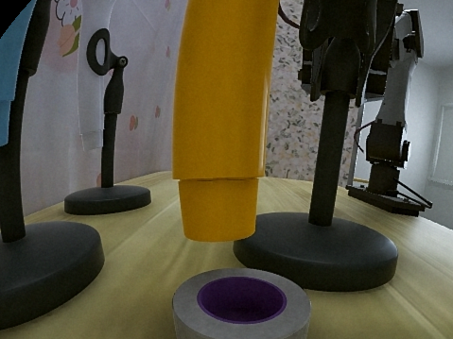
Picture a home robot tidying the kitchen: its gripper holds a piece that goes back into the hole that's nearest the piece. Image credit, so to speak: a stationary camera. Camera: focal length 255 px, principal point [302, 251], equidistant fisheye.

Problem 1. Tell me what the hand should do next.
Tilt the piece's tail end 5° right and 4° toward the camera, pivoting on its lower end. Shift the piece 8.1 mm right and 13.2 mm toward the camera. Then slide it straight in.
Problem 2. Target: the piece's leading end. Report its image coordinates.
[219, 233]
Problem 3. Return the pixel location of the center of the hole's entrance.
[242, 296]
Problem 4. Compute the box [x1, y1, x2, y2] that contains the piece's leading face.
[184, 225, 255, 243]
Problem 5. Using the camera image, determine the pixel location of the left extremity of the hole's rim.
[200, 295]
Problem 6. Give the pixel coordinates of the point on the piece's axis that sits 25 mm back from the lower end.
[218, 158]
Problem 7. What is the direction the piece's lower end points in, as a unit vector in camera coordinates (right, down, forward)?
[-0.04, 0.95, 0.30]
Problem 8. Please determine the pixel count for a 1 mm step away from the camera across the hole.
1.6
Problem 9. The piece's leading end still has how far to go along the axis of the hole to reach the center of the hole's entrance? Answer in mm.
16.7 mm
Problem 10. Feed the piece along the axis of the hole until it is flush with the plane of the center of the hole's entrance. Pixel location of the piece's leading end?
[218, 277]
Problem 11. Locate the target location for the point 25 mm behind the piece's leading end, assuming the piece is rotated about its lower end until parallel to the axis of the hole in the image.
[224, 158]
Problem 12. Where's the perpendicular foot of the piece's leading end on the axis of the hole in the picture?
[244, 247]
